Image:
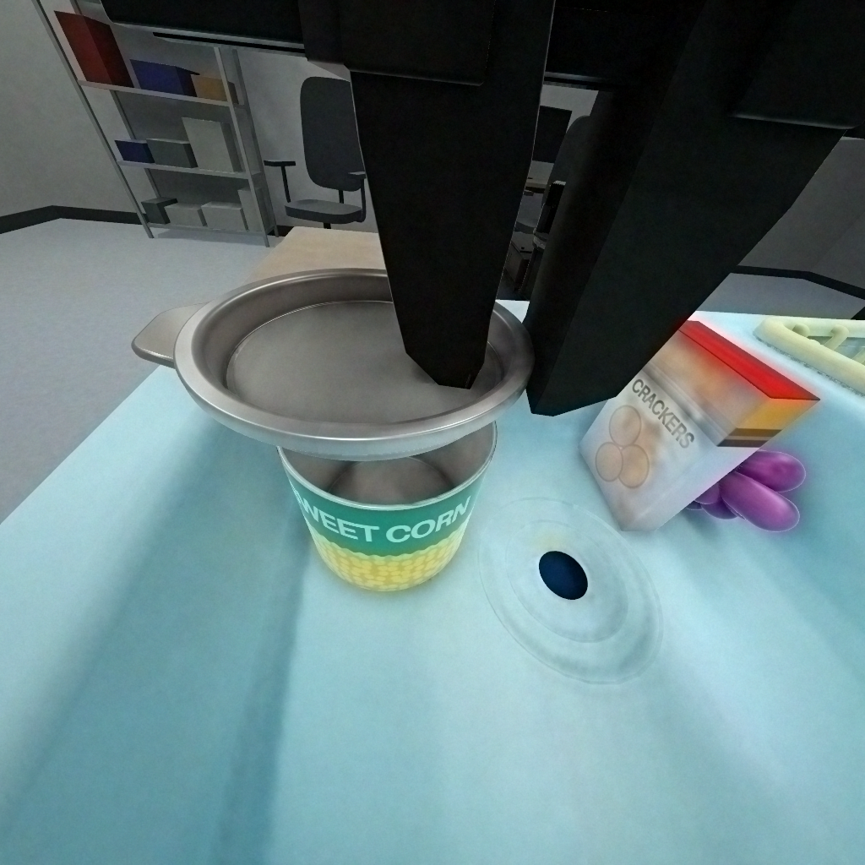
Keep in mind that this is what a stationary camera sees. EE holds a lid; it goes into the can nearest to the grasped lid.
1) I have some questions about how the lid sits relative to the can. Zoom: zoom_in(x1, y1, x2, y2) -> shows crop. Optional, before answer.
zoom_in(90, 210, 570, 690)
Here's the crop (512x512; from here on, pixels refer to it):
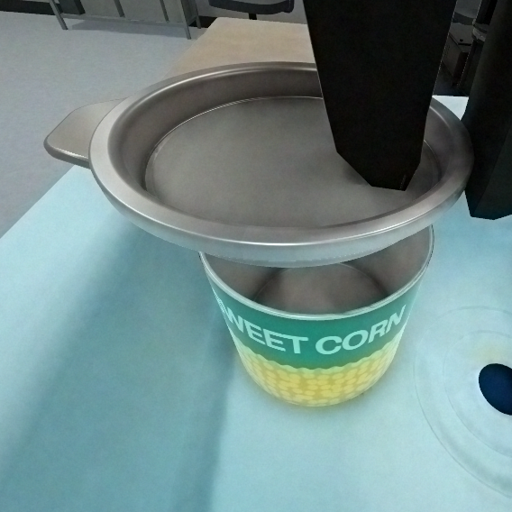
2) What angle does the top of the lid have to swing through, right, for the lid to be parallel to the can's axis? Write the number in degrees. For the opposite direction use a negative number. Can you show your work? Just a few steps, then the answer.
Lower end at (302, 161)
10 mm back along its center line: (299, 111)
If it were straight, that would be at (300, 111)
The difference has a component of 0.7 px left
At about 5.81 px/mm, that's 0.7 / 5.81 = 0.1 mm
Its top leans asin(0.1 / 10) = 1° that way, so its lower end points right
So: 1
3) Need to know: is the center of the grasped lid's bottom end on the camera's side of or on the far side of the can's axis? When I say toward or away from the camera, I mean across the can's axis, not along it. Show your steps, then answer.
Lower end at (302, 161), can at (321, 217)
Gap along the axis ≈ 21.2 mm
Pushed straight in, it lands at (306, 237)
Its miss has a component of 19.0 px towards the camera
Scale that way ≈ 2.69 px/mm
Offset = 19.0 / 2.69 = 7.1 mm
So: Camera's side
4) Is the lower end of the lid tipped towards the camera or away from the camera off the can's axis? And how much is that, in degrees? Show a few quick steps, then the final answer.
If it were straight, the lid would be seen about 58° from end-on
It's seen about 58° from end-on
Its top leans 58 - 58 = 0°
So: 0 degrees
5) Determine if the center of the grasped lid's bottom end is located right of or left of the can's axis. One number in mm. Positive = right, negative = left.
-4.0
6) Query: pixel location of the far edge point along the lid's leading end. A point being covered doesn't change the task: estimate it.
(304, 103)
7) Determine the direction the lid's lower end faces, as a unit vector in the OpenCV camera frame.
[-0.09, 0.70, 0.71]
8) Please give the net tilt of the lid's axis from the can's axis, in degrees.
1 degree
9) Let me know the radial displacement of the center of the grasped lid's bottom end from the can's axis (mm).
8.1 mm
